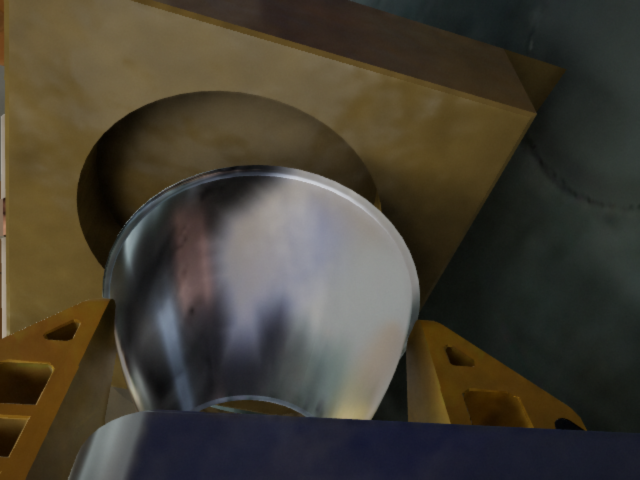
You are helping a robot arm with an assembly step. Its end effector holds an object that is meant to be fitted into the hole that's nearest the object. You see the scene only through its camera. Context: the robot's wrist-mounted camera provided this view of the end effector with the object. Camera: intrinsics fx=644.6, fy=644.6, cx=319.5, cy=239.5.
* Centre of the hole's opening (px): (231,228)
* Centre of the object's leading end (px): (263,307)
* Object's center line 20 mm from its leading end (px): (258,364)
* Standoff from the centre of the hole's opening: 18.4 mm
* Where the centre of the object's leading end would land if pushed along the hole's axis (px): (267,257)

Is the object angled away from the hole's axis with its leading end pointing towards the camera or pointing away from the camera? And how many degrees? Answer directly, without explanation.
9° away

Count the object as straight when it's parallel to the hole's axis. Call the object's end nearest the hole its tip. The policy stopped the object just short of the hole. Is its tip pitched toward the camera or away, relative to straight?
Its tip is pitched away from the camera.

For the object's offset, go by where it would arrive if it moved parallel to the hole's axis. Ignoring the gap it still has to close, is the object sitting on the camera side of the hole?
No

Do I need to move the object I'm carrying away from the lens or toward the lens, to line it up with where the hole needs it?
I need to move it toward the lens.
